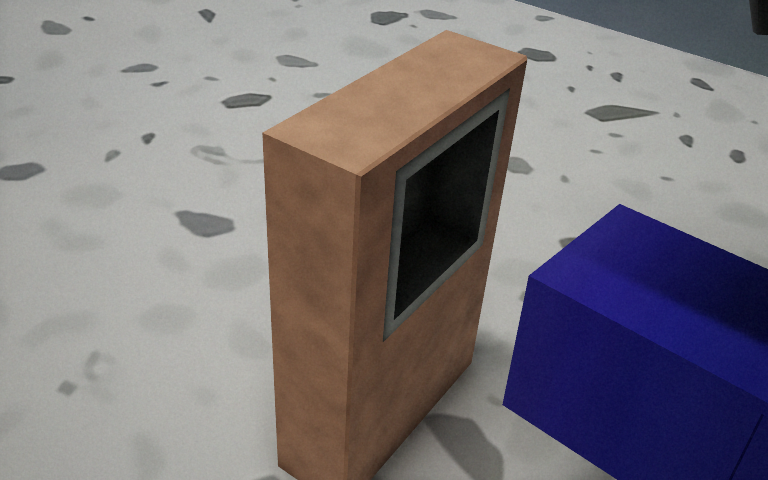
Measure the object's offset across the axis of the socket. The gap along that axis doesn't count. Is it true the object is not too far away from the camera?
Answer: Yes
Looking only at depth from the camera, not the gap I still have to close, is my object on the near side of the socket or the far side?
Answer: It's on the near side.
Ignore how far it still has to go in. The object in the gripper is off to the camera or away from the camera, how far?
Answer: To the camera, 1.1 mm.
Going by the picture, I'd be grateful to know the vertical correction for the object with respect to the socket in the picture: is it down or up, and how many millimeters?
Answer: Up, 6.4 mm
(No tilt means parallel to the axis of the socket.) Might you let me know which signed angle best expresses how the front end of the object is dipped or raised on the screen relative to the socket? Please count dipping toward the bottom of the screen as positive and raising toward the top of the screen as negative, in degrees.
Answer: -3°
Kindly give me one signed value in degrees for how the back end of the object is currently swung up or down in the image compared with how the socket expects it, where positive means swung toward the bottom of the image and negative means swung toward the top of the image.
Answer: +3°
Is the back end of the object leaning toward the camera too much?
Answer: Yes
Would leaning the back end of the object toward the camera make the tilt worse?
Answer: Yes
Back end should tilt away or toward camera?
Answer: away
